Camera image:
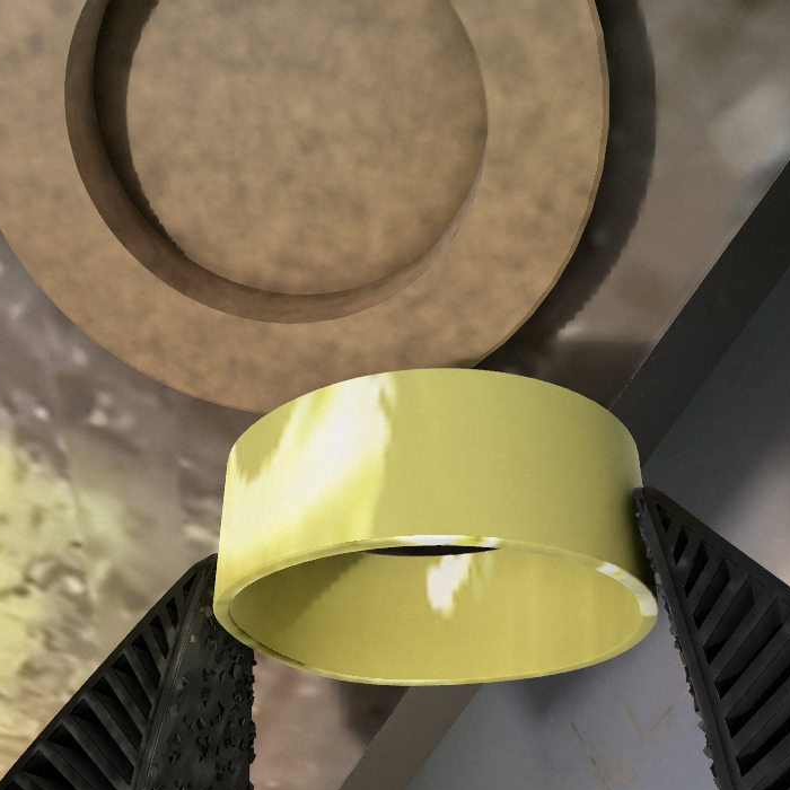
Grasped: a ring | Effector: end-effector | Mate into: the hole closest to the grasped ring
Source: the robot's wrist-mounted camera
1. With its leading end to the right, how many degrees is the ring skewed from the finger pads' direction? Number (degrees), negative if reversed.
0
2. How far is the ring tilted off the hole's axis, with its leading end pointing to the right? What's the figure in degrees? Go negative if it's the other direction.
-13
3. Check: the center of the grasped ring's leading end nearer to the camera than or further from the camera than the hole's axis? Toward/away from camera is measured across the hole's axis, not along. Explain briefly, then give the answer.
Leading end at (431, 475), hole at (272, 131)
Gap along the axis ≈ 15.3 mm
Pushed straight in, it lands at (438, 417)
Its miss has a component of 216.3 px further from the camera
Scale that way ≈ 6.99 px/mm
Offset = 216.3 / 6.99 = 30.9 mm
Answer: Further
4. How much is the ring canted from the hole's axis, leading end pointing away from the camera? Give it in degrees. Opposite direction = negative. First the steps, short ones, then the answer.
Leading end at (431, 475)
20 mm back along its center line: (433, 624)
If it were straight, that would be at (419, 572)
The difference has a component of 58.7 px further from the camera
At about 6.87 px/mm, that's 58.7 / 6.87 = 8.5 mm
Its rear end leans asin(8.5 / 20) = 25° that way, so its leading end points nearer to the camera
Answer: -25
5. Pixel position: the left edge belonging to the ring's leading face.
(228, 451)
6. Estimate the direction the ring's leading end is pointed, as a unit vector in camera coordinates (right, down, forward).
[0.01, -0.86, 0.52]
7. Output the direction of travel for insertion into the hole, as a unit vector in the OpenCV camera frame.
[0.11, -0.51, 0.86]
